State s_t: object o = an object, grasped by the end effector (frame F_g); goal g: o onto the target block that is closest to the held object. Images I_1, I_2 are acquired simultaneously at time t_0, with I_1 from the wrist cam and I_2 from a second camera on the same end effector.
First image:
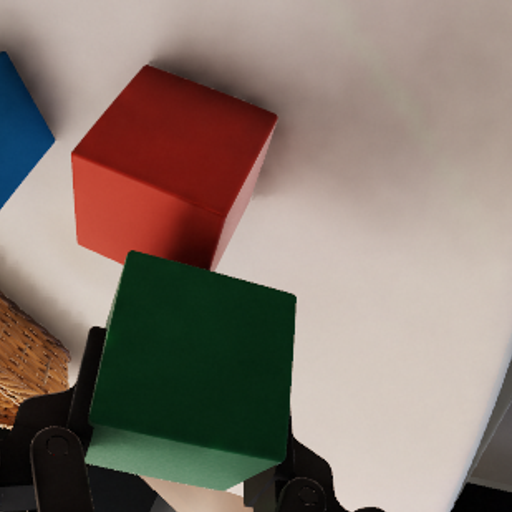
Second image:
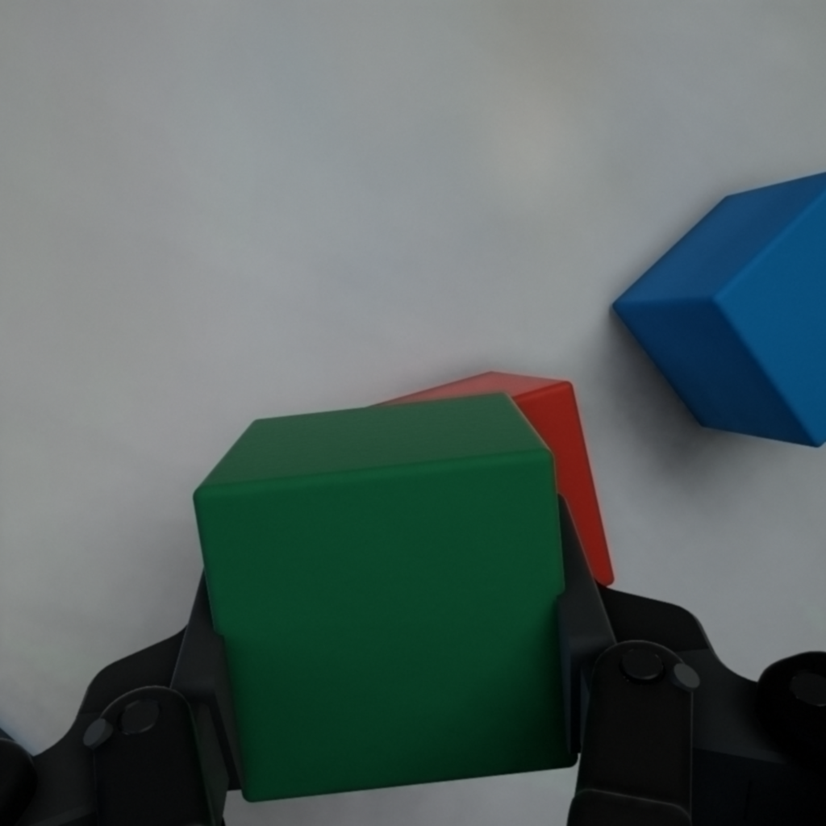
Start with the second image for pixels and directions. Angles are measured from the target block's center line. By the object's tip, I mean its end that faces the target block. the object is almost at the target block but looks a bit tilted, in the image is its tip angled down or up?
its tip is angled up.
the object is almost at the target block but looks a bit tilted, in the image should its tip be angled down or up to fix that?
its tip should be angled down.
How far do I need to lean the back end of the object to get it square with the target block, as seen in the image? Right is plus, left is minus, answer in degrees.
15°
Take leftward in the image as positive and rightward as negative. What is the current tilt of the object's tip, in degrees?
-15°
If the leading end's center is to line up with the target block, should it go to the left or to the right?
Right
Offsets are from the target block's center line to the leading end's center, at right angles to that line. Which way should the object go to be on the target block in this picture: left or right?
right
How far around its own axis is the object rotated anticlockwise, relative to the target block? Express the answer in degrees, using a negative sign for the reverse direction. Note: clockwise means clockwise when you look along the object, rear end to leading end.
-7
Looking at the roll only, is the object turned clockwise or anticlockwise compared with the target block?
Clockwise
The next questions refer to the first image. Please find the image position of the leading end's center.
(193,309)
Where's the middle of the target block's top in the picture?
(139,233)
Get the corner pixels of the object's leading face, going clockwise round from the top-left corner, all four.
(129,246), (298,292), (241,356), (105,323)
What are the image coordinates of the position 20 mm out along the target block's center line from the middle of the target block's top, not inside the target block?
(109,281)
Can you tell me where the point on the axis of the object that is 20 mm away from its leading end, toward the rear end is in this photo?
(184,367)
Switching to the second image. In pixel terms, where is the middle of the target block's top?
(498,516)
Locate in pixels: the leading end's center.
(393,523)
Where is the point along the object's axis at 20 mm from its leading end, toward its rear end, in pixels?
(393,560)
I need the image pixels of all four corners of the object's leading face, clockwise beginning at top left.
(250,418), (508,389), (529,623), (285,650)
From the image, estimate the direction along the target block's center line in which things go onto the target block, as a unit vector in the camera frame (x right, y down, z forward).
[-0.27, -0.09, 0.96]
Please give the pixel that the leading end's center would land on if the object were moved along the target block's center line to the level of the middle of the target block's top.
(379,511)
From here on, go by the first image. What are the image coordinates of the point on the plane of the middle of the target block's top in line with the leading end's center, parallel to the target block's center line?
(208,280)
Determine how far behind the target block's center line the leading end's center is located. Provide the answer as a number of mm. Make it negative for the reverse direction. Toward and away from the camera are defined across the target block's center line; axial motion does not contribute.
4.9
